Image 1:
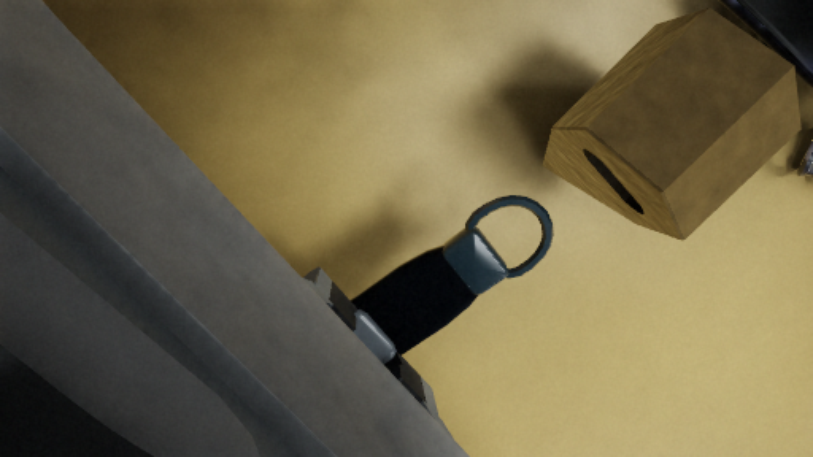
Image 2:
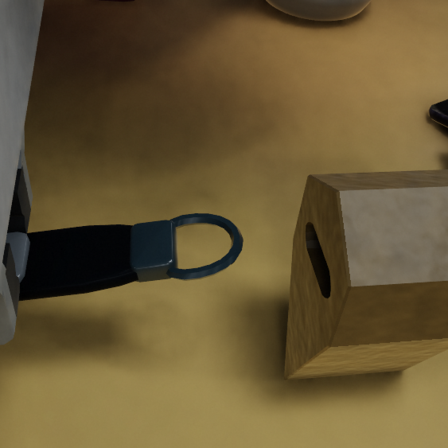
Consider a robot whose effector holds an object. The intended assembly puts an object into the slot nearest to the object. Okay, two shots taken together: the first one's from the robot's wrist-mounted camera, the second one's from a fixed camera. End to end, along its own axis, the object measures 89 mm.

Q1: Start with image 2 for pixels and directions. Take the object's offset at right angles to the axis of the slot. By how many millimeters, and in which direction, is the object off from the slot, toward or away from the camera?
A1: 4.4 mm away from the camera
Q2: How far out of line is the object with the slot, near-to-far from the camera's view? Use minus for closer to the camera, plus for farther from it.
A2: +4.4 mm
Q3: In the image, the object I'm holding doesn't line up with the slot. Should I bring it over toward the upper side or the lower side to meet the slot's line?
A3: lower
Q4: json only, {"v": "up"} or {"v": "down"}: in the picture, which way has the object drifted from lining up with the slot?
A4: {"v": "up"}
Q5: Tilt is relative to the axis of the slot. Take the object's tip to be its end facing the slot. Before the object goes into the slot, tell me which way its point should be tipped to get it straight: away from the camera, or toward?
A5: Away
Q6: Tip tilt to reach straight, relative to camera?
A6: 13° away from the camera.
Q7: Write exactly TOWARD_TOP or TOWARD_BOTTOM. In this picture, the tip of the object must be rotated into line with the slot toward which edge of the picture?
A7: TOWARD_BOTTOM
